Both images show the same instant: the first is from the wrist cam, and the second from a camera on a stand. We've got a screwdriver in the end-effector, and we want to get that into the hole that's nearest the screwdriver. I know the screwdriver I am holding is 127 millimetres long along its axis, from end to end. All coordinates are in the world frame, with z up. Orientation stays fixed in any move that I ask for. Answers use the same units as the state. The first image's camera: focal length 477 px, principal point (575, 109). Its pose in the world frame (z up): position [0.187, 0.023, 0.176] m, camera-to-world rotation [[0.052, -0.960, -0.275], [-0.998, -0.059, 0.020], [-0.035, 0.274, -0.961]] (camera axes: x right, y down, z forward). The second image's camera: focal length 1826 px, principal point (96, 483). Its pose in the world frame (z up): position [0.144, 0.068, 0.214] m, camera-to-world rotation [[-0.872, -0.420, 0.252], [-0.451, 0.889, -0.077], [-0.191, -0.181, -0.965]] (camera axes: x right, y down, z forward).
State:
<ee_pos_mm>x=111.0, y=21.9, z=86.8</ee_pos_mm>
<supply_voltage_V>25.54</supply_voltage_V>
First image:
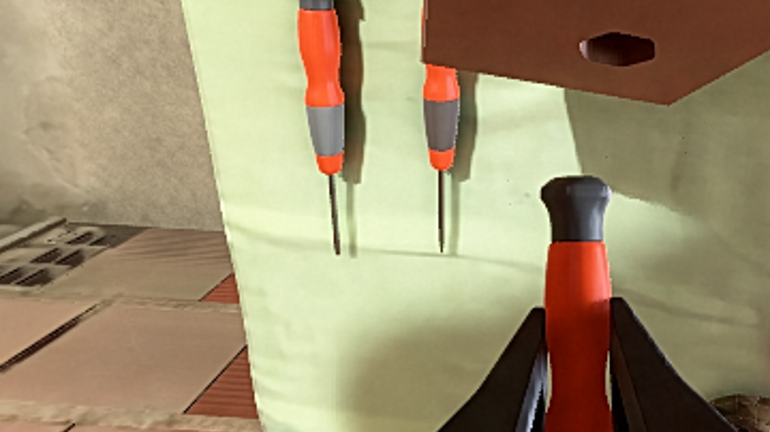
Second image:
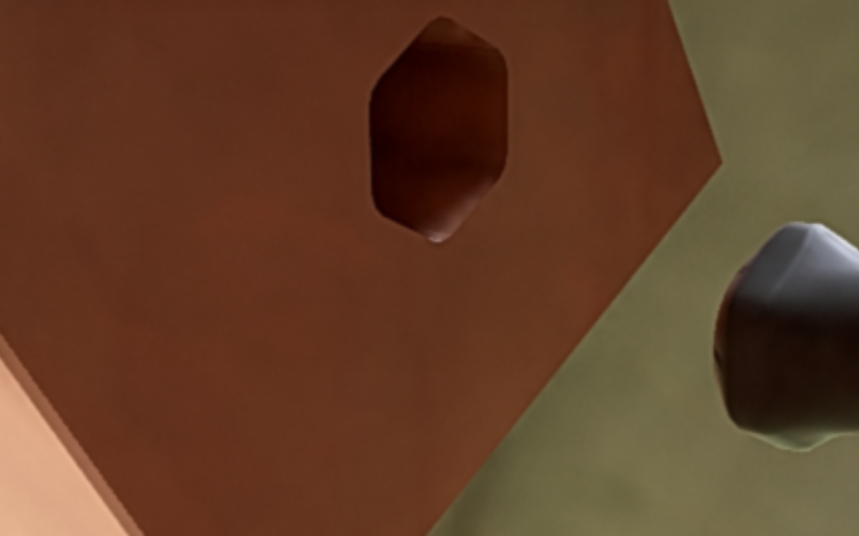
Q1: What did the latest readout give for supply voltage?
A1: 25.54 V

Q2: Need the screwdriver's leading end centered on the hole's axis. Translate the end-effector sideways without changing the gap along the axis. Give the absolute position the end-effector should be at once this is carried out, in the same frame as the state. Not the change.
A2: x=116.6, y=13.9, z=95.2
